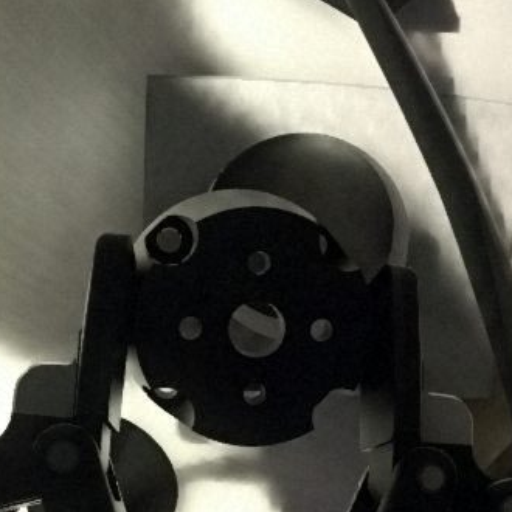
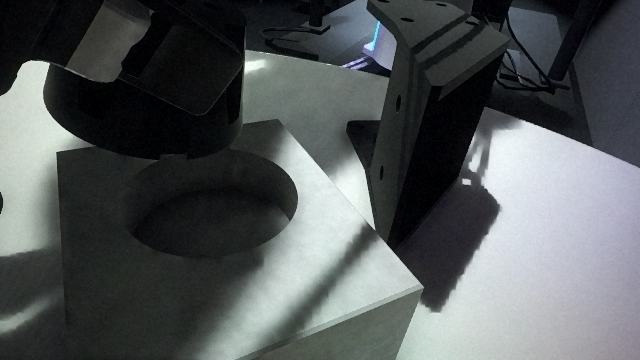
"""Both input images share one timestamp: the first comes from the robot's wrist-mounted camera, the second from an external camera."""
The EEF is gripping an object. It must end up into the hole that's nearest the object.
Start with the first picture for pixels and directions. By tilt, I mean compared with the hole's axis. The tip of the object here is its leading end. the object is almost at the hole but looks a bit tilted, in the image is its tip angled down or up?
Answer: its tip is angled down.
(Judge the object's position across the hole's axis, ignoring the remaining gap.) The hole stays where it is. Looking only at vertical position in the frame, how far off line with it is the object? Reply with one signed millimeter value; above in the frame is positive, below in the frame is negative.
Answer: -13.2 mm
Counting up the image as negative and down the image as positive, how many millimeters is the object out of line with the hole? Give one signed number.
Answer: +13.2 mm
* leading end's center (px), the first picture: (237, 312)
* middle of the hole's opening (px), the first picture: (304, 240)
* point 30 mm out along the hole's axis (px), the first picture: (312, 261)
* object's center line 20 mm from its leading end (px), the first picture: (246, 320)
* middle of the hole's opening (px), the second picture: (212, 194)
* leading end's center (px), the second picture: (152, 103)
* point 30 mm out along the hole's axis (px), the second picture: (208, 123)
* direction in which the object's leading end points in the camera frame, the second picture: [-0.35, 0.75, 0.57]
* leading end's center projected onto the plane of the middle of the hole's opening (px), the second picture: (163, 174)
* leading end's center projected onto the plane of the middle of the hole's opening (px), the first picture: (241, 283)
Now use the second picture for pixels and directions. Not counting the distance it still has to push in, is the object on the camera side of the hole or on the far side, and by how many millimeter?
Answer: On the far side, 15.4 mm.
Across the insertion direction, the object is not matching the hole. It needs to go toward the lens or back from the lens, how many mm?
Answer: Toward the lens, 15.4 mm.
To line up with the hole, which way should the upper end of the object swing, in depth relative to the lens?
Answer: Away from the lens
